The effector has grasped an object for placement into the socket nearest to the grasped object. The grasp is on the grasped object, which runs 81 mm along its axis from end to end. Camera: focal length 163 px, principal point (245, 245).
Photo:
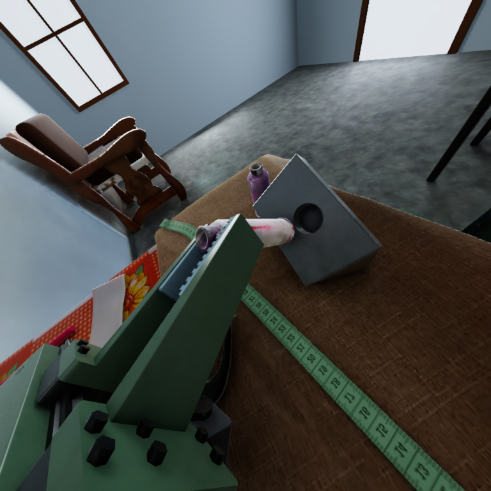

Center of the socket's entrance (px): (307, 218)
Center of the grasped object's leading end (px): (282, 231)
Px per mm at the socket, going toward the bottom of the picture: 1.2
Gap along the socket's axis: 11.0 mm
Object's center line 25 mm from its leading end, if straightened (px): (265, 233)
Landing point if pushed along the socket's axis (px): (288, 230)
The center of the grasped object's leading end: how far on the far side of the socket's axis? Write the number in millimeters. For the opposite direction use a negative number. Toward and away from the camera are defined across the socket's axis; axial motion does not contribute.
+17.4
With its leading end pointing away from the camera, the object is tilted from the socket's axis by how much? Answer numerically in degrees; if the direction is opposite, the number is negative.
0
